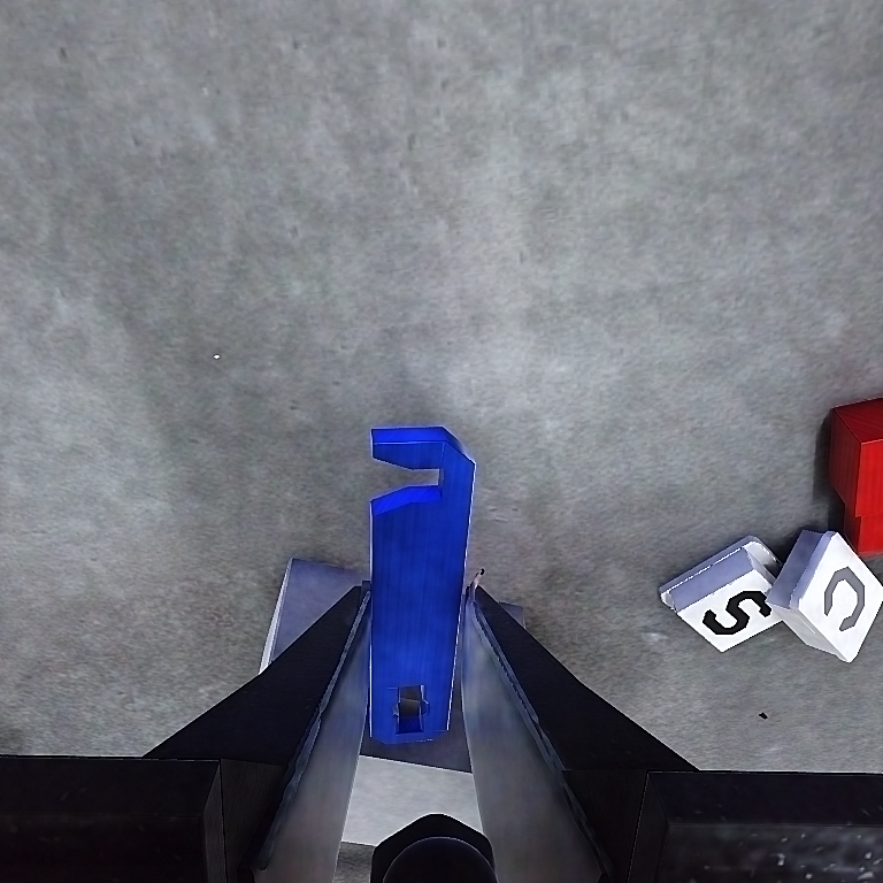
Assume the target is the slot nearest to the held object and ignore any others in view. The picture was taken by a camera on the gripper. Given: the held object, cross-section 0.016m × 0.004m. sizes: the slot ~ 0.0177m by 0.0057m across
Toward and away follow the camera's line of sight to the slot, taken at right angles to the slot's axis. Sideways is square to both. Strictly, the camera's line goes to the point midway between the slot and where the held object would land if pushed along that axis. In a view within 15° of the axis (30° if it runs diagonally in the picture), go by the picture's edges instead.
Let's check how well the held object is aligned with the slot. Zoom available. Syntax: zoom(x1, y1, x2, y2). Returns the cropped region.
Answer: zoom(220, 470, 620, 870)
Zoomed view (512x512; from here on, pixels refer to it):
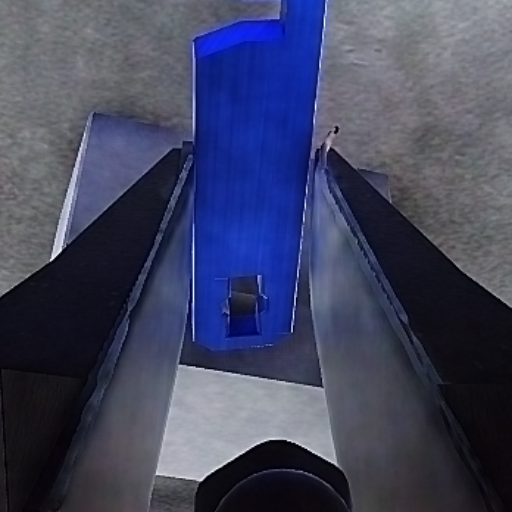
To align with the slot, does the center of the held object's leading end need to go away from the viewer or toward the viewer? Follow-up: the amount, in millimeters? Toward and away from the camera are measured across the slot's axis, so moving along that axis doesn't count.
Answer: 10 mm away
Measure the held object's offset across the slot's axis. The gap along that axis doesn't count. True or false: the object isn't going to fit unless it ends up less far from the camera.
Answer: False
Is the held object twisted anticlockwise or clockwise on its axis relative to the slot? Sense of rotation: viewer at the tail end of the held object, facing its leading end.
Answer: anticlockwise
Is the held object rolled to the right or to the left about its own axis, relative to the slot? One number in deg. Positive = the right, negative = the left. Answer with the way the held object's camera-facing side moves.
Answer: 7
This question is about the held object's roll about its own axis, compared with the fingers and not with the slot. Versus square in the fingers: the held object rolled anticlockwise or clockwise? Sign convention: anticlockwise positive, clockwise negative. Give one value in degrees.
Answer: 7
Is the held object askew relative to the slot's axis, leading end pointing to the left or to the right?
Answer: right
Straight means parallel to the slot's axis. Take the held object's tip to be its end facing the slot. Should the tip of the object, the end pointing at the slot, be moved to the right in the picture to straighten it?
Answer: No
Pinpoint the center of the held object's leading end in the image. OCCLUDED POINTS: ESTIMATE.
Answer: (241, 338)
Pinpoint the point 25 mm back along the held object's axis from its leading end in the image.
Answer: (246, 239)
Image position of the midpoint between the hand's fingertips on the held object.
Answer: (251, 182)
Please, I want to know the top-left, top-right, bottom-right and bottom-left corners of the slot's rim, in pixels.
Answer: (187, 283), (282, 300), (282, 328), (185, 311)
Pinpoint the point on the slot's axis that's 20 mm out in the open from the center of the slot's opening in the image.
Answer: (269, 236)
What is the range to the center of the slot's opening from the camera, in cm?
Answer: 18.0 cm
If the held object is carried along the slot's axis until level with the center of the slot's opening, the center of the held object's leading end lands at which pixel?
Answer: (230, 358)
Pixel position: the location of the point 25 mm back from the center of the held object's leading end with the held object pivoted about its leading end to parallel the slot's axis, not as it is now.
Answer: (288, 245)
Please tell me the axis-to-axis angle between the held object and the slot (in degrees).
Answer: 15
